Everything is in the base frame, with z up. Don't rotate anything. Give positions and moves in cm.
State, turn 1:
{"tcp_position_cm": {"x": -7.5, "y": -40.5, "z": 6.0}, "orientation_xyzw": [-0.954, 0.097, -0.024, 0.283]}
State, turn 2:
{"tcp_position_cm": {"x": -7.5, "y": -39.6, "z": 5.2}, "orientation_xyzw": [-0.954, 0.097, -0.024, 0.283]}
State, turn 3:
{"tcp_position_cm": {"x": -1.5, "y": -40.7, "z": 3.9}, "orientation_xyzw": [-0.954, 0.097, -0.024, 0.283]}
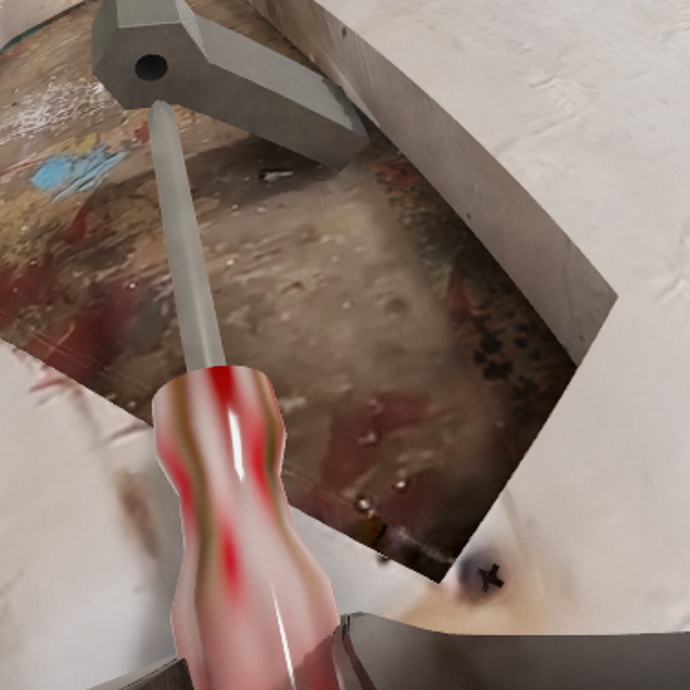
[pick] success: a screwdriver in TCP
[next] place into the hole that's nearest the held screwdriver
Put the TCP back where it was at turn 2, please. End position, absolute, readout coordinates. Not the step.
{"x": -7.5, "y": -39.6, "z": 5.2}

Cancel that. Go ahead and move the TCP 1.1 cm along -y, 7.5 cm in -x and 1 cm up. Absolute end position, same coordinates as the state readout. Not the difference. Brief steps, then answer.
Now at {"x": -1.5, "y": -40.7, "z": 3.9}
Move by {"x": -7.5, "y": -1.1, "z": 1.0}
x: -1.5 - 7.5 = -9.0
y: -40.7 - 1.1 = -41.8
z: 3.9 + 1.0 = 4.9
=> {"x": -9.0, "y": -41.8, "z": 4.9}
